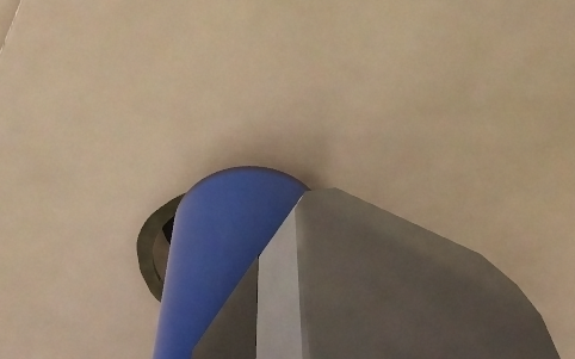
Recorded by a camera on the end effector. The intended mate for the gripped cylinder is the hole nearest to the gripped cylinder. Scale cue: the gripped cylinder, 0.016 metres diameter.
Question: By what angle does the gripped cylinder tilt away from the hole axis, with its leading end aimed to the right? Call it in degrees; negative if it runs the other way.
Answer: -0.7
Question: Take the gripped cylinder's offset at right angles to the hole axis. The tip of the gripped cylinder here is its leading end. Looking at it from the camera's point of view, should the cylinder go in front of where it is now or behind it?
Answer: behind
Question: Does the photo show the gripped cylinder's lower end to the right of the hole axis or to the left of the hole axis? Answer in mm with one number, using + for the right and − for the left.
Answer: 2.3
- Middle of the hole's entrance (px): (227, 261)
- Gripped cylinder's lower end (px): (250, 226)
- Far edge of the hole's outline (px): (224, 317)
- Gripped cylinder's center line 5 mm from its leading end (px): (249, 258)
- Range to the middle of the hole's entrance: 9.0 cm
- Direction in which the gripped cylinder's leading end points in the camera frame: [0.05, -0.51, 0.86]
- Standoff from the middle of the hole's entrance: 5.6 mm
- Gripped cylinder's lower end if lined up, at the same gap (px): (224, 295)
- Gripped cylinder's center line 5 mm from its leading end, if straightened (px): (249, 257)
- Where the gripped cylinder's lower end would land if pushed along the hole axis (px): (251, 194)
